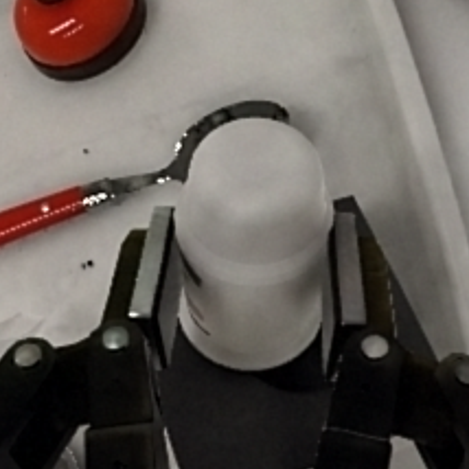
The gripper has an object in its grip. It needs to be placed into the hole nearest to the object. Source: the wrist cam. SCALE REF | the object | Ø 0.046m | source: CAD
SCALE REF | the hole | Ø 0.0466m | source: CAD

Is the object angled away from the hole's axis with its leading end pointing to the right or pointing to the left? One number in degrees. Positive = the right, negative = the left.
0
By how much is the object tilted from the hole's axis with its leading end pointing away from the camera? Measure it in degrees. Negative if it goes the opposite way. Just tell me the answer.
-1
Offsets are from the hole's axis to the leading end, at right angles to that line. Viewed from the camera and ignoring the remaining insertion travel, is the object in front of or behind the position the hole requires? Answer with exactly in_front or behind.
behind
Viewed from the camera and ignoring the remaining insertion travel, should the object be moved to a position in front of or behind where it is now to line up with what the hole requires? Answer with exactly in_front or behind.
in_front
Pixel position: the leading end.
(250, 300)
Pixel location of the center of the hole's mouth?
(301, 321)
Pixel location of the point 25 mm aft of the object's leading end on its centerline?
(252, 260)
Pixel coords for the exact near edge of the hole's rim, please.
(295, 392)
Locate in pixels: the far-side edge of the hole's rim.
(307, 257)
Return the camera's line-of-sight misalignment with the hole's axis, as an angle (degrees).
24 deg
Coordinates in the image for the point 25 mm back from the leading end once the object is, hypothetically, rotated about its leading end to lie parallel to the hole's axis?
(251, 261)
